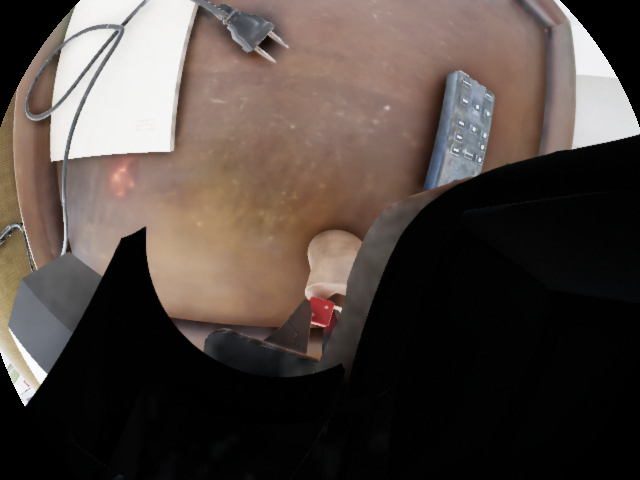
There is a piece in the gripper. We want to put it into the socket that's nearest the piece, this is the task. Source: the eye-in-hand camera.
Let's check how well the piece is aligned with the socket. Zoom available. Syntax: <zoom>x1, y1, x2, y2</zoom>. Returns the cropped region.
<zoom>250, 190, 410, 350</zoom>
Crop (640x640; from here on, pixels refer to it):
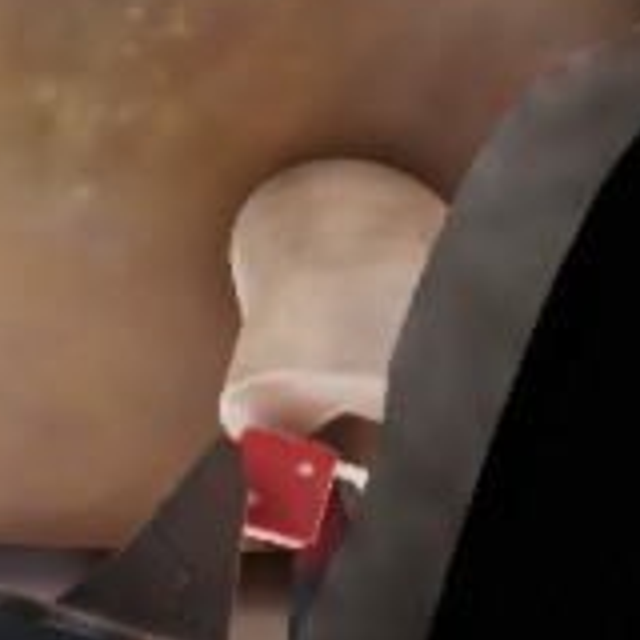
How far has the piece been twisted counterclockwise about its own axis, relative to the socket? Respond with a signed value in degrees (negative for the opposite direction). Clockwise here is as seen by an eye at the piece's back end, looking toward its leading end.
+12
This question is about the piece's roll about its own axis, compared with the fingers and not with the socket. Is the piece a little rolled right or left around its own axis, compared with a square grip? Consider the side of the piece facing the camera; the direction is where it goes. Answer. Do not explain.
Left
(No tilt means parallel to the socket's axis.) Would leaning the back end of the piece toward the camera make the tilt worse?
No
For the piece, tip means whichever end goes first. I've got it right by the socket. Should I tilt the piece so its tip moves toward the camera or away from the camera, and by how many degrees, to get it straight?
Tip away from the camera, 11°
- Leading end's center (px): [287, 442]
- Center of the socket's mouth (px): [377, 449]
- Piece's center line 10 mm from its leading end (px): [268, 508]
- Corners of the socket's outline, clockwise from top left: [293, 445], [345, 409], [467, 452], [403, 483]
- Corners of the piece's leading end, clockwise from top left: [244, 420], [342, 449], [326, 461], [237, 435]
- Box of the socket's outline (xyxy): [293, 409, 467, 483]
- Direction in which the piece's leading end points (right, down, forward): [0.27, -0.88, 0.40]
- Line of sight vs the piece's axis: 81 degrees
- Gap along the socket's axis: 1.7 mm
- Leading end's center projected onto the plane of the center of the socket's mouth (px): [290, 431]
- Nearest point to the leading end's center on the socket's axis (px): [374, 460]
